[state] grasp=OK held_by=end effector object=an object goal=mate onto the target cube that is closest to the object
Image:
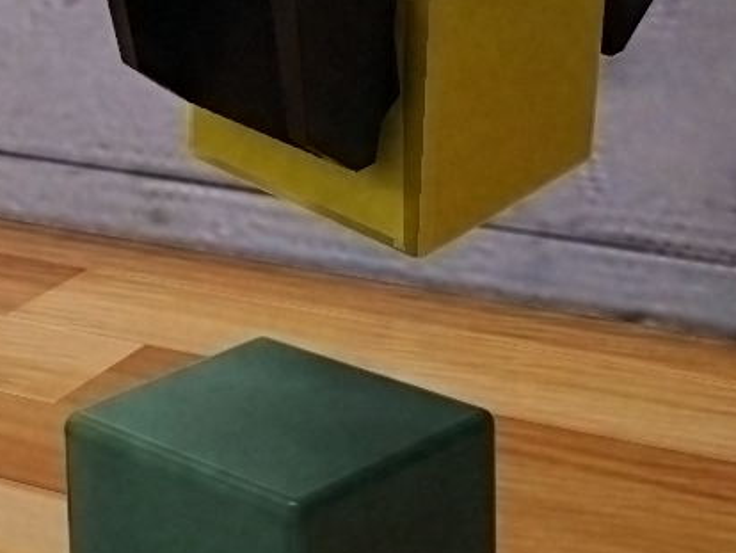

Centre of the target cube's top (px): x=276, y=409
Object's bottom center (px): x=387, y=160
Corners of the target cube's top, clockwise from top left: x=56, y=411, x=262, y=328, x=501, y=406, x=294, y=508
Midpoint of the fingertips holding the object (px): x=407, y=60
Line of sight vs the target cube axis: 67 deg
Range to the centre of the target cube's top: 20.0 cm
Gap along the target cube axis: 0.019 m
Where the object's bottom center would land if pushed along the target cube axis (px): x=390, y=340
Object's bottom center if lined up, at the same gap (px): x=271, y=216

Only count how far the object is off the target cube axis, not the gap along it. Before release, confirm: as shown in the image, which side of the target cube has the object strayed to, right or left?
Right

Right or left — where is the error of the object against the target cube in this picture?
Right

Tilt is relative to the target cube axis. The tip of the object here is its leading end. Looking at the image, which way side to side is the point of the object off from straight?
Left

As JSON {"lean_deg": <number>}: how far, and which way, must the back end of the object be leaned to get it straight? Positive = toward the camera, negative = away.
{"lean_deg": -12}

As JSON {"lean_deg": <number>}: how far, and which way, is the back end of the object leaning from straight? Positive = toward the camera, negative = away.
{"lean_deg": 12}

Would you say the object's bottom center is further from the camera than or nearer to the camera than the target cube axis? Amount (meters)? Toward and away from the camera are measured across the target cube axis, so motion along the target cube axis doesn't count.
0.018 m further

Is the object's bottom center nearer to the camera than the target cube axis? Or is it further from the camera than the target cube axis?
Further
